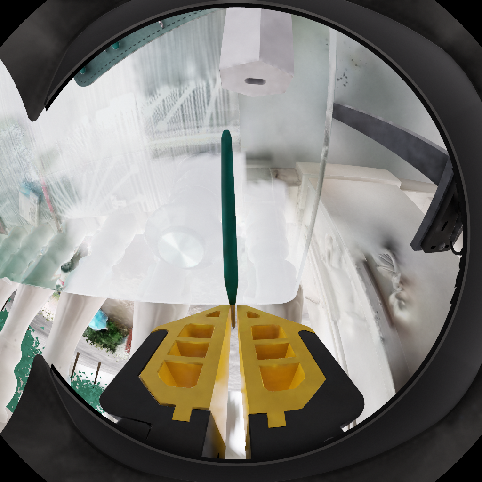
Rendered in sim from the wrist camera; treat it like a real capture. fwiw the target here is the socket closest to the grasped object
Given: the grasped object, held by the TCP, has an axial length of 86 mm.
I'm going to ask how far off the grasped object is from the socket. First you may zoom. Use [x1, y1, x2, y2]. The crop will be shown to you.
[160, 70, 320, 230]
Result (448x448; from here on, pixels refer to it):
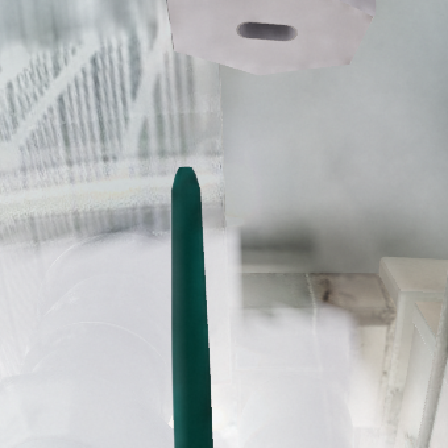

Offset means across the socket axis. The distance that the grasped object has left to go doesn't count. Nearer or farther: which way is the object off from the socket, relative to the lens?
Farther

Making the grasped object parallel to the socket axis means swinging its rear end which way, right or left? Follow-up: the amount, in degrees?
4° left

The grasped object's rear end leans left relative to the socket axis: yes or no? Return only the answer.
No

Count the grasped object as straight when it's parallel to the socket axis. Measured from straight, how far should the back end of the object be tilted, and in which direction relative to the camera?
6°, toward the camera

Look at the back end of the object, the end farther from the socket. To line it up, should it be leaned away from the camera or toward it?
Toward it

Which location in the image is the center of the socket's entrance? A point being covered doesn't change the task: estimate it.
(266, 31)

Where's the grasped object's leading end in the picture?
(185, 167)

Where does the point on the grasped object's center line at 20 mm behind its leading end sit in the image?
(189, 320)

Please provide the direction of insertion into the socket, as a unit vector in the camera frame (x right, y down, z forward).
[0.05, -0.97, -0.22]

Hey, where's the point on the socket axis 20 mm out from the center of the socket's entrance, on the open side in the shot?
(260, 171)

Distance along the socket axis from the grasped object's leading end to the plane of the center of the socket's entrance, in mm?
19 mm

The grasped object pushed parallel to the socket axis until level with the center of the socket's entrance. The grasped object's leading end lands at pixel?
(194, 44)

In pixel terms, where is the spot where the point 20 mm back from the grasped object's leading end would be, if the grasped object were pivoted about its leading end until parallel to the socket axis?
(176, 320)

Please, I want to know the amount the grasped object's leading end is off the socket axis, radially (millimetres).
10
